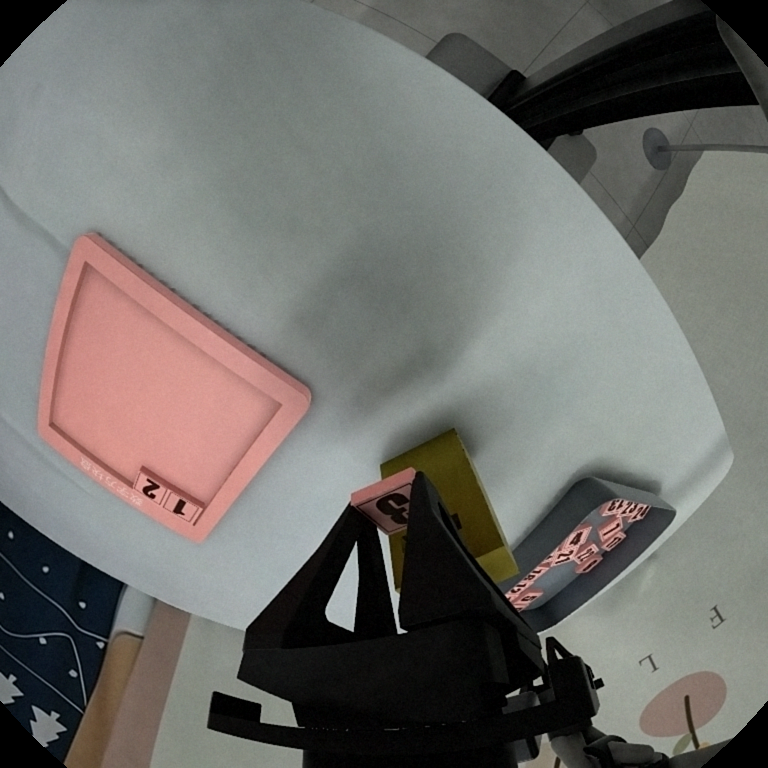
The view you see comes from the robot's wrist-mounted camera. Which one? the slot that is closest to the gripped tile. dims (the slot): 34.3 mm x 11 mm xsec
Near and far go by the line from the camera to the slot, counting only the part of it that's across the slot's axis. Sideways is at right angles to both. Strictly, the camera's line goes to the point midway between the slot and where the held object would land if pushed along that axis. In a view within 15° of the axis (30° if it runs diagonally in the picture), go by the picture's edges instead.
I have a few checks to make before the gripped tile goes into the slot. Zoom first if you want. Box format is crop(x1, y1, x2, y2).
crop(360, 450, 500, 590)
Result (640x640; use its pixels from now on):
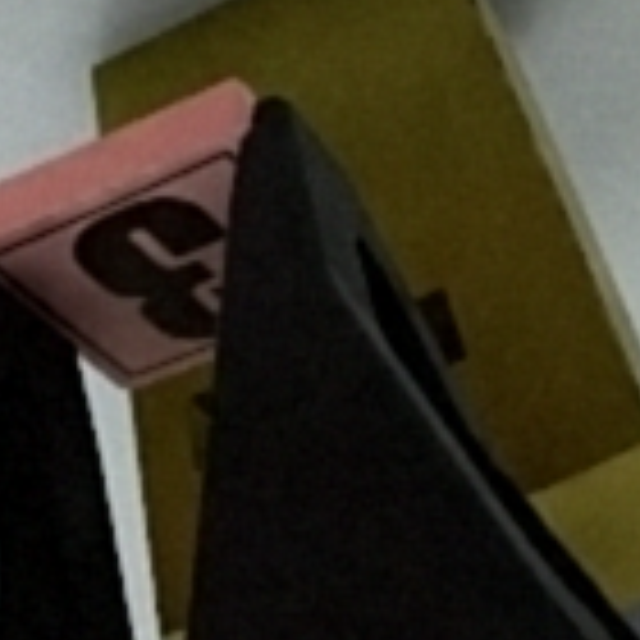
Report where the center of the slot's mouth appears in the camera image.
[320, 381]
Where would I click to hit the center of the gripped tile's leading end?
[249, 317]
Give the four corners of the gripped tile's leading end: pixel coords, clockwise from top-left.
[119, 340], [376, 235], [389, 289], [124, 393]
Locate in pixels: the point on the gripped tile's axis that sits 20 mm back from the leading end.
[149, 223]
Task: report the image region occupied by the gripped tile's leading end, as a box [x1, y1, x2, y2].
[119, 235, 389, 393]
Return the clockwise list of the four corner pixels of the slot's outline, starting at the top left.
[184, 399], [444, 286], [467, 358], [195, 472]
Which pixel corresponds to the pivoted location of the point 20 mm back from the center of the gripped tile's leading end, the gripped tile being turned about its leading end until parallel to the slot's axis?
[155, 208]
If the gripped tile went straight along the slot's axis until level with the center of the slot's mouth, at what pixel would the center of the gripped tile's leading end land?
[347, 428]
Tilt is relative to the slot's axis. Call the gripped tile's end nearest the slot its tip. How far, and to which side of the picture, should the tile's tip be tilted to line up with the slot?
4° to the left
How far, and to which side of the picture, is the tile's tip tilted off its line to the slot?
4° to the right
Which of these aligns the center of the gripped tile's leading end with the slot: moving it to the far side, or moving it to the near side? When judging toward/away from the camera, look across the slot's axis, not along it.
far side
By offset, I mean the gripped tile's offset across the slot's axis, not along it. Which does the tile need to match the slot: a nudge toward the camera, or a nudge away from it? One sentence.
It needs a nudge away from the camera.
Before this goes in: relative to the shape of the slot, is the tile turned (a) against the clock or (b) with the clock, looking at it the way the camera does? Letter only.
b
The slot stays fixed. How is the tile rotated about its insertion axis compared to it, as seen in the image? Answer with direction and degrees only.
clockwise 4 degrees
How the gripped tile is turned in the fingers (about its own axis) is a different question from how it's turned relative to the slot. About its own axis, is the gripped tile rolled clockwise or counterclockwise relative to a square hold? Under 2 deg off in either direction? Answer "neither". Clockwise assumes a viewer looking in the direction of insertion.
neither
